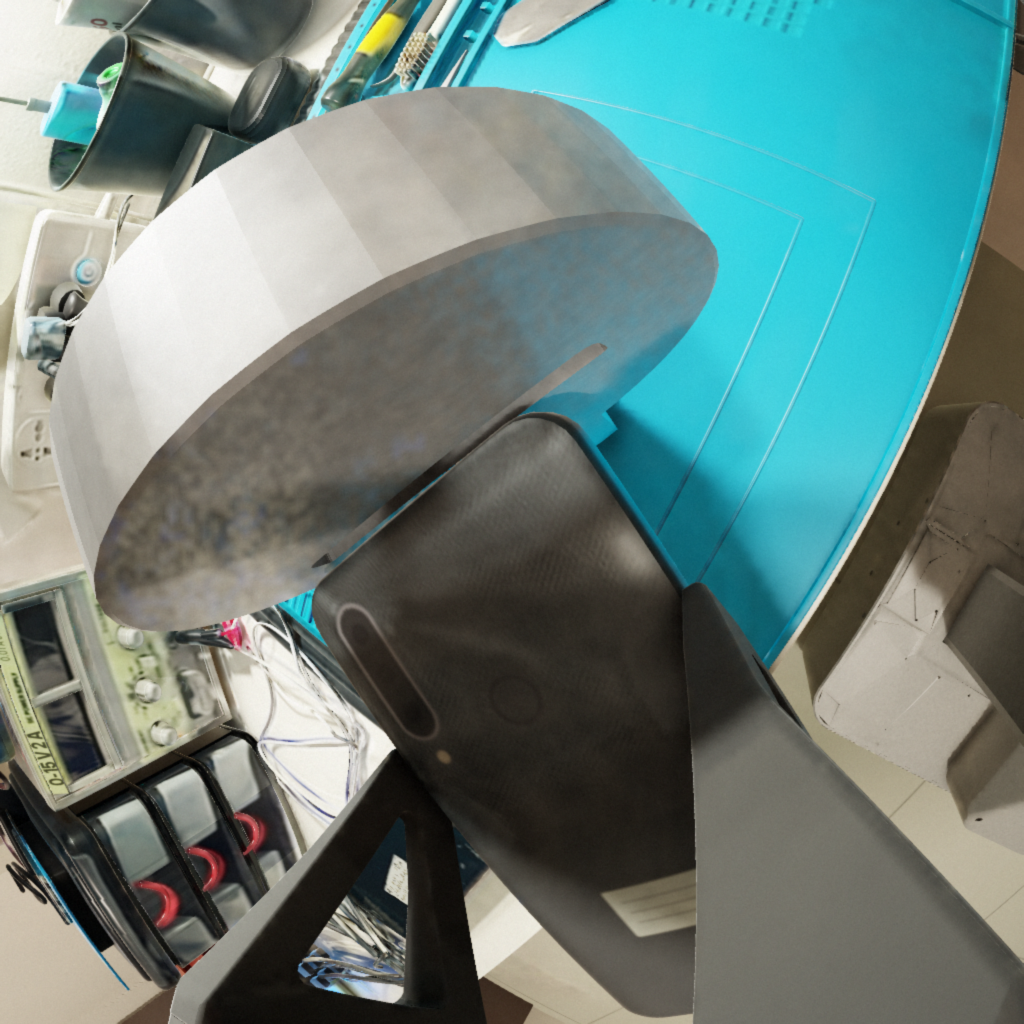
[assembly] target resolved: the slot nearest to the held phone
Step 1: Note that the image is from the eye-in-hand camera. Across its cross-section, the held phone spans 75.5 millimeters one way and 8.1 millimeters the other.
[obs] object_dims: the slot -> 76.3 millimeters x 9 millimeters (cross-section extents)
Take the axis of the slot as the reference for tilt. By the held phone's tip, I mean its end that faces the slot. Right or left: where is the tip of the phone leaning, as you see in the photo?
left
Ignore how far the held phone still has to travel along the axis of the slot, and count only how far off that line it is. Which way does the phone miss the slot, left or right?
left
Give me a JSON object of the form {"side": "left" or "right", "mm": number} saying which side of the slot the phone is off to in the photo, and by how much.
{"side": "left", "mm": 8.5}
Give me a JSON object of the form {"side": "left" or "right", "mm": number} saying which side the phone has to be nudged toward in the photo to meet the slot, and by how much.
{"side": "right", "mm": 8.5}
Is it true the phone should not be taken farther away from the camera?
Yes
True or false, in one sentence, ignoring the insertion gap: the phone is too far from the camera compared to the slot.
True, it is too far from the camera.
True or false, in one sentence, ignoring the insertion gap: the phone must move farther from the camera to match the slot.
False, it must not move farther from the camera.
